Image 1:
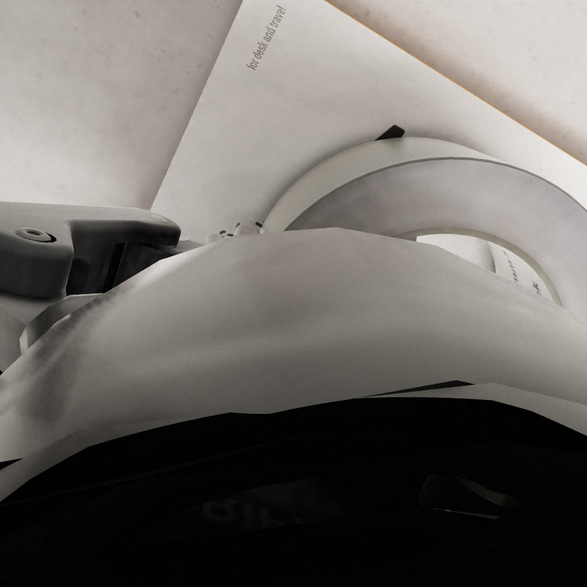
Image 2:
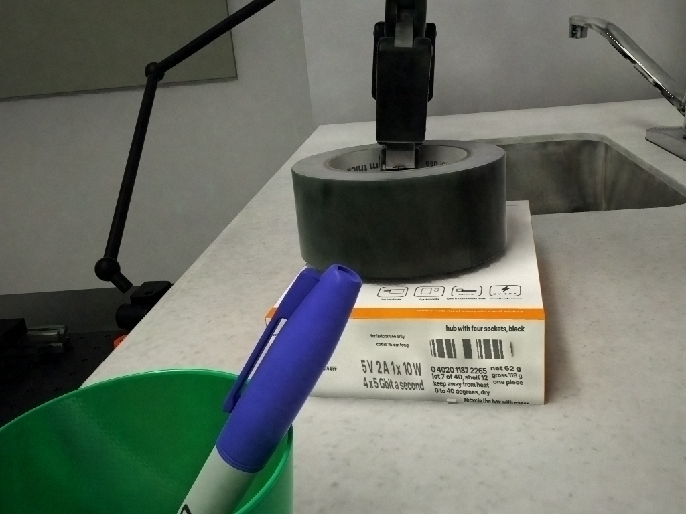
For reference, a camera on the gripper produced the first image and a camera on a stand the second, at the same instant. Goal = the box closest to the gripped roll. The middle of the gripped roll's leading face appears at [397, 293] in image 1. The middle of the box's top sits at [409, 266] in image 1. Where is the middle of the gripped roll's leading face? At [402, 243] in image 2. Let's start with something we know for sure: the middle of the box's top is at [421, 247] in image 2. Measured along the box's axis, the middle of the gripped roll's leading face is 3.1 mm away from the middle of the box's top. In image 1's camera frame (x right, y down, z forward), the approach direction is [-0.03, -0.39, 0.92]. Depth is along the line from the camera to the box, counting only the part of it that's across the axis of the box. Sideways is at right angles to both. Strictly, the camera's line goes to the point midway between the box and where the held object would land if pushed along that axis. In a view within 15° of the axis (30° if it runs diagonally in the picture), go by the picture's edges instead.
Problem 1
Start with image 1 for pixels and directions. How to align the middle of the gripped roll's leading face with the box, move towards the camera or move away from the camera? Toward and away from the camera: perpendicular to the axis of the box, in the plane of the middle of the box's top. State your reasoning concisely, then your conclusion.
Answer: Image 1: leading end at [397, 293], box at [409, 266]
Image 2: leading end at [402, 243], box at [421, 247]
Let g be the gap along the axis, d the offset away from image 1's camera, and s the offset to the right in image 1
s ≈ -9.2 mm
In image 1 it looks 6.3 mm out along the axis: 0.41 g + 0.91 d + 0.05 s = 6.3
In image 2 it looks 3.1 mm out along the axis: 0.95 g - 0.26 d - 0.19 s = 3.1
Solving: g = 3.1 mm, d = 6.0 mm
Final answer: Towards
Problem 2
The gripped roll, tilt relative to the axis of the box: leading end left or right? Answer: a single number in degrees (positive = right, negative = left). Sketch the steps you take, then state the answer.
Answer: Leading end at [397, 293]
10 mm back along its center line: [402, 303]
If it were straight, that would be at [402, 304]
The difference has a component of 0.2 px left
At about 2.74 px/mm, that's 0.2 / 2.74 = 0.1 mm
Its rear end leans asin(0.1 / 10) = 1° that way, so its leading end points right
Final answer: 1
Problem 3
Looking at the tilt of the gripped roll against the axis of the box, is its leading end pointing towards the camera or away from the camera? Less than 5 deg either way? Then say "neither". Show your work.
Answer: If it were straight, the gripped roll would be seen about 26° from end-on
It's seen about 25° from end-on
Its rear end leans 26 - 25 = 1° towards the camera, so its leading end points away from the camera
Final answer: neither
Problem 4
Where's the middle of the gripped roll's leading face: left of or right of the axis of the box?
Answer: Left
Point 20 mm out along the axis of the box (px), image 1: [422, 286]
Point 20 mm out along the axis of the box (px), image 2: [419, 214]
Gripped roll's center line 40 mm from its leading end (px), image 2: [397, 174]
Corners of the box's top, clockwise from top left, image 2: [349, 206], [529, 199], [546, 319], [263, 317]
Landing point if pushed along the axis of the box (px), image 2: [402, 248]
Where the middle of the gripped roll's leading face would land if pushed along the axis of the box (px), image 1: [395, 290]
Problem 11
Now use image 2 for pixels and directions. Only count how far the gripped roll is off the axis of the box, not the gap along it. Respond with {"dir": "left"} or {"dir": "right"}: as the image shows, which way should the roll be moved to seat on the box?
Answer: {"dir": "right"}
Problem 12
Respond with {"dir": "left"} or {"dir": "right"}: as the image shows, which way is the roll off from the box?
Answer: {"dir": "left"}
